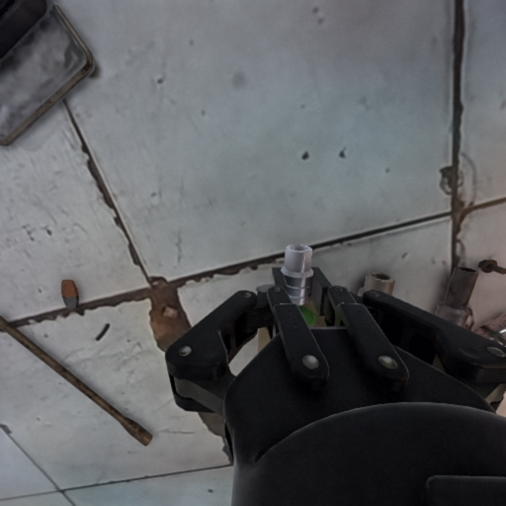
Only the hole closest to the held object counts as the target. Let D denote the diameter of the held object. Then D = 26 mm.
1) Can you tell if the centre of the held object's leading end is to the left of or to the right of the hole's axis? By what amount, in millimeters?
3.8 mm left

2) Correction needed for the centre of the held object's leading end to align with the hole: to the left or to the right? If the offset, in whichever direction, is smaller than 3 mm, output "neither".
Right

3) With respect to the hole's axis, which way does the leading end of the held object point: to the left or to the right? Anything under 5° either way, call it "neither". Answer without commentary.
neither

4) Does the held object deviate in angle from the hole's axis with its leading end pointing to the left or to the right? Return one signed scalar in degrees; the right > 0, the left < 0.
0

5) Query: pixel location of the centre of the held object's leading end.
(295,297)

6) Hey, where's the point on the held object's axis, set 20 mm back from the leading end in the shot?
(296,274)

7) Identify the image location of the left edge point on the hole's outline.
(282,312)

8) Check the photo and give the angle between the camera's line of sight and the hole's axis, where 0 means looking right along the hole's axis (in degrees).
56

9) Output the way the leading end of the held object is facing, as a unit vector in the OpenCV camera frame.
[0.00, 0.95, 0.31]

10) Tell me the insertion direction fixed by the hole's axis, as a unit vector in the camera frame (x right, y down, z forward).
[0.00, 0.95, 0.30]

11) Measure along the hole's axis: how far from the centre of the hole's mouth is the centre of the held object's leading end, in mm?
13.9 mm

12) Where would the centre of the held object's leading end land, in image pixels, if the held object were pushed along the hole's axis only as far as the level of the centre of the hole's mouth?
(294,311)
